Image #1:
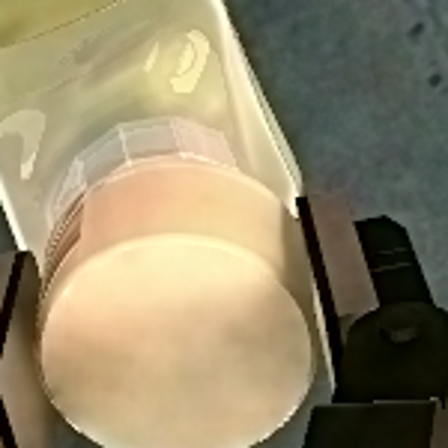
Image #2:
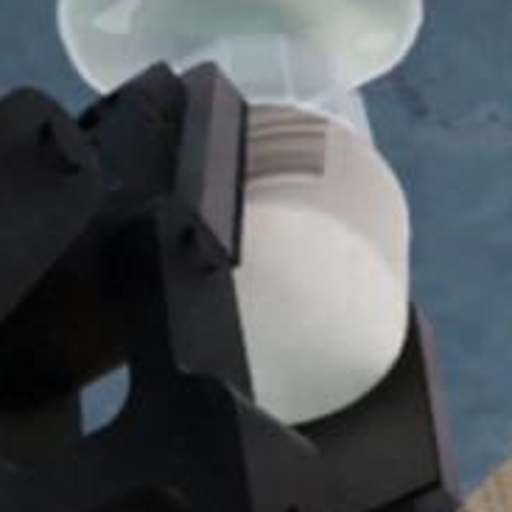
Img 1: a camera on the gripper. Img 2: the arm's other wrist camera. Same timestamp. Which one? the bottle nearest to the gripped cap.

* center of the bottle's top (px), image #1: (170, 256)
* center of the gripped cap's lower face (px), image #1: (177, 278)
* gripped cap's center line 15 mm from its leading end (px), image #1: (176, 337)
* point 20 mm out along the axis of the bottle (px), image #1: (187, 317)
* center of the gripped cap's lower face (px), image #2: (265, 227)
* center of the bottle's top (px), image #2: (262, 193)
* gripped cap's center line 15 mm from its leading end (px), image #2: (256, 297)
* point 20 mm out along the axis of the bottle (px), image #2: (275, 291)
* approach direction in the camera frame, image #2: [-0.09, -0.68, 0.73]
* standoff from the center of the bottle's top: 7.0 mm
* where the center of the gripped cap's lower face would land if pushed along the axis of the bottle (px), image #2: (261, 194)
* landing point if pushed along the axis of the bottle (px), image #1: (171, 257)

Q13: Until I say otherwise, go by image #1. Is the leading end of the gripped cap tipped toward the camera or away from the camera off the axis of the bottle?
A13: toward

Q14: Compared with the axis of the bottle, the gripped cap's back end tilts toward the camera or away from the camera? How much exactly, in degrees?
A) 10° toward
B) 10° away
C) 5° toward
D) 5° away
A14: D

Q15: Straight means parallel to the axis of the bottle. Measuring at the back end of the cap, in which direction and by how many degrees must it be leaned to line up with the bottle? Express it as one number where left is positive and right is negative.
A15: -9°

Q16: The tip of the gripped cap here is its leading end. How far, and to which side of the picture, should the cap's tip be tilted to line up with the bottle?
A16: 9° to the left

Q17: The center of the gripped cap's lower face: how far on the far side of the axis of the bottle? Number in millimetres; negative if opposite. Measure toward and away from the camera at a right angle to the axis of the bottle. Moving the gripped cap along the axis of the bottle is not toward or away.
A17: 0.3

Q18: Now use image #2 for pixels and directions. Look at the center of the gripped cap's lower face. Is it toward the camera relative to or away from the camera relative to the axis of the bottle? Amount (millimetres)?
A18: 0.3 mm away
